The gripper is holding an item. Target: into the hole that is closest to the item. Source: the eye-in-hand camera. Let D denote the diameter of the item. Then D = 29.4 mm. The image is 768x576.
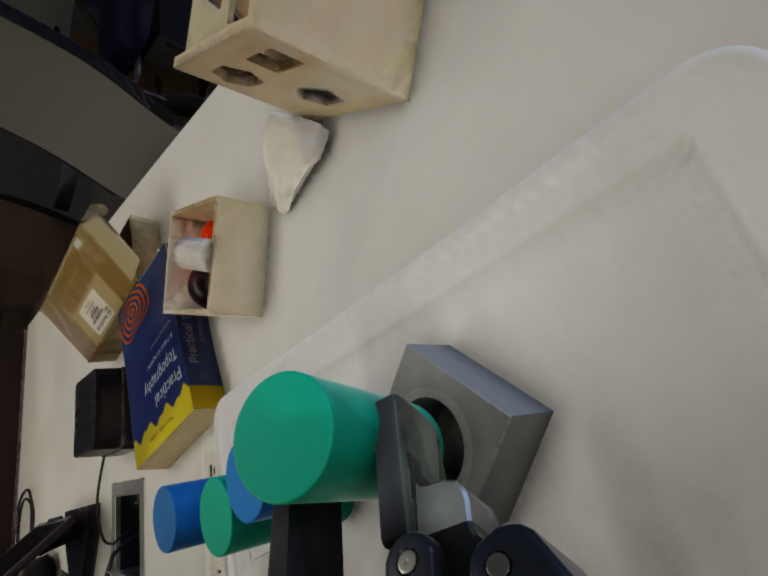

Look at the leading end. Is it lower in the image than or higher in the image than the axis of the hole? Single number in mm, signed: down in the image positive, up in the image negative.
0

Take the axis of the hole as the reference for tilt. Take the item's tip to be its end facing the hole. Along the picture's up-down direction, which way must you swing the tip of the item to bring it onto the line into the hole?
Upward

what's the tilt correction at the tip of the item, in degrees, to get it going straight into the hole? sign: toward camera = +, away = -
+19°

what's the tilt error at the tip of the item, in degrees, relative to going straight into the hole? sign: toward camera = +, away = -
-19°

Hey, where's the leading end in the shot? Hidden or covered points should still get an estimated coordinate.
(401,449)

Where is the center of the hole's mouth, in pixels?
(427,444)

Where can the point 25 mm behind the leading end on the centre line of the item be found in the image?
(360,444)

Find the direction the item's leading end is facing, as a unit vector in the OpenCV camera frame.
[0.50, 0.31, 0.81]

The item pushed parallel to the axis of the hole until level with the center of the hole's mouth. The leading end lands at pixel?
(427,445)

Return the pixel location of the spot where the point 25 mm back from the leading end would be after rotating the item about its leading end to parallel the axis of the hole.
(339,459)
